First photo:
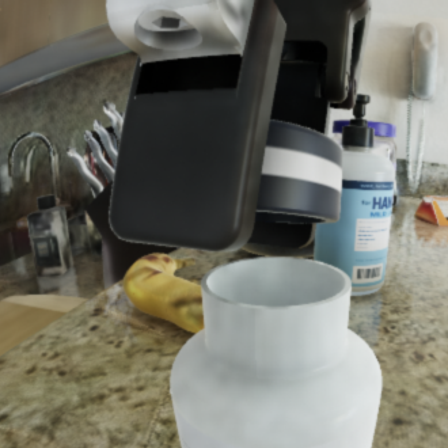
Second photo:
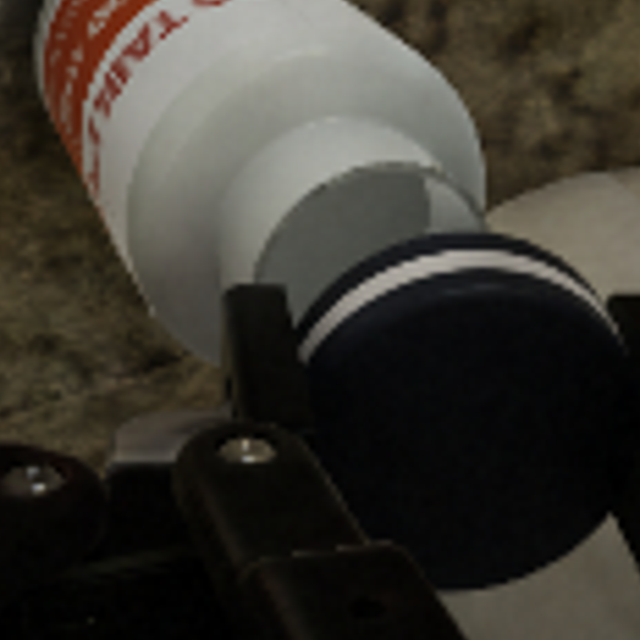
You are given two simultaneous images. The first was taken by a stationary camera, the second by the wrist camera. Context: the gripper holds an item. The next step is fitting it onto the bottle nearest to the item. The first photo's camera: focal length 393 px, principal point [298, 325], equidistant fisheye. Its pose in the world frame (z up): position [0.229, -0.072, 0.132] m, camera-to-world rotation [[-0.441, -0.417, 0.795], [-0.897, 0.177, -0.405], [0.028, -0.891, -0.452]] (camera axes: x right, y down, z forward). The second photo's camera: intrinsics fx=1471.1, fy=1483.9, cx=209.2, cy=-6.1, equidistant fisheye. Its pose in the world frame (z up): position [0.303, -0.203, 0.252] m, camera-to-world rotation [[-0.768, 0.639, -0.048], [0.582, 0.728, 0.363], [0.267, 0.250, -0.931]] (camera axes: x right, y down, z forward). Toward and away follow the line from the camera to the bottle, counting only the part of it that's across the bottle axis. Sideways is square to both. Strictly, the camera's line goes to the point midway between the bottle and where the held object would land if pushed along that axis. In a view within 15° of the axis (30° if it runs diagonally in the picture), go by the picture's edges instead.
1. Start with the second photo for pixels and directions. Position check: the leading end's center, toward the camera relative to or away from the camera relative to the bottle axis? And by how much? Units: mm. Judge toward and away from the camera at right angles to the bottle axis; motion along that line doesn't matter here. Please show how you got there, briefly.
The second photo: leading end at [449, 385], bottle at [375, 284]
The first photo: leading end at [236, 216], bottle at [276, 278]
Let g be the gap along the axis, d the offset away from the second photo's camera, and s the offset to the right in the second photo
s ≈ -1.1 mm
In the second photo it looks 14.5 mm out along the axis: 0.56 g + 0.83 d = 14.5
In the first photo it looks 12.1 mm out along the axis: 0.94 g - 0.14 d - 0.31 s = 12.1
Solving: g = 13.7 mm, d = 8.2 mm
Answer: Away, 8.2 mm

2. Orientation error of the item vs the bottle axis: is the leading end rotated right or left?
Right
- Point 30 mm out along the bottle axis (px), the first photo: [278, 132]
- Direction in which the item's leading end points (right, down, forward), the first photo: [-0.06, 0.98, 0.21]
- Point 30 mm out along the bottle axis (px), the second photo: [480, 407]
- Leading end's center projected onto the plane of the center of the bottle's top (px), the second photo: [404, 332]
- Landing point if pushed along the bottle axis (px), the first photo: [237, 282]

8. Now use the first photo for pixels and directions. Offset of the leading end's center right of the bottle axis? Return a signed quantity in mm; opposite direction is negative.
-8.1
